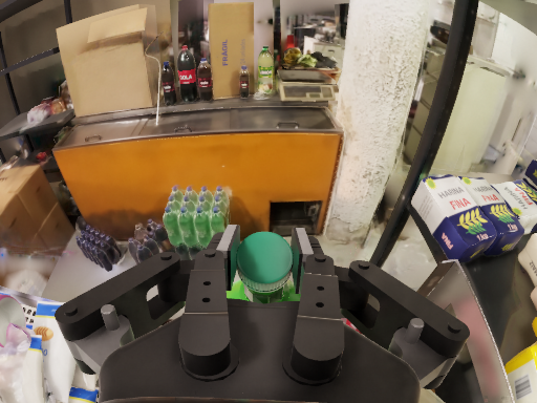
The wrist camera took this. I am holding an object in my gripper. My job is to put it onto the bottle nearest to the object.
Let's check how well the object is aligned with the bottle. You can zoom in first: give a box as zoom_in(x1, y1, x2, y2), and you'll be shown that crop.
zoom_in(200, 200, 310, 310)
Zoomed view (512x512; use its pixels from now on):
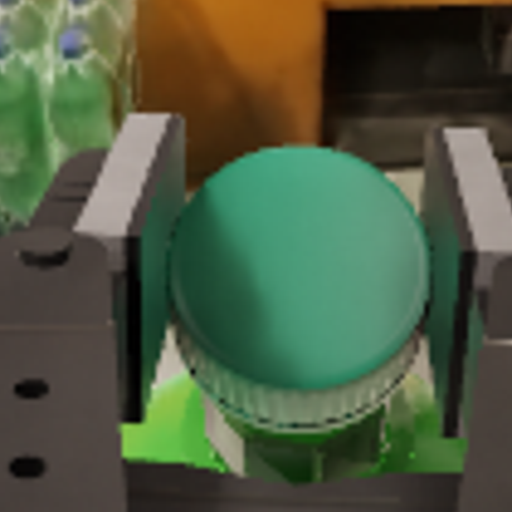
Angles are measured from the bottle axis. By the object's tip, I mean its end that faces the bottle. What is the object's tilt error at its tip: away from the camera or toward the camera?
The tip is off by 16° away from the camera.
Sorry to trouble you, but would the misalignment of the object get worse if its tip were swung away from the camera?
Yes
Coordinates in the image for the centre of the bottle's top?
x=299, y=370
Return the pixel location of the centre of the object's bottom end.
x=298, y=311
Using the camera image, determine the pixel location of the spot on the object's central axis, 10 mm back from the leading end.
x=299, y=281
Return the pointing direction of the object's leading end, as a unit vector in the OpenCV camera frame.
[-0.03, 0.56, 0.83]
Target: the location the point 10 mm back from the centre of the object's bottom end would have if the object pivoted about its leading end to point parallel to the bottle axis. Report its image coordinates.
x=298, y=261
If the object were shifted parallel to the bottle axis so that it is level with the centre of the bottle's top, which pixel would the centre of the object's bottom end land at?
x=297, y=367
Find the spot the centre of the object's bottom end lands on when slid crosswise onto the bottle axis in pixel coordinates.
x=300, y=313
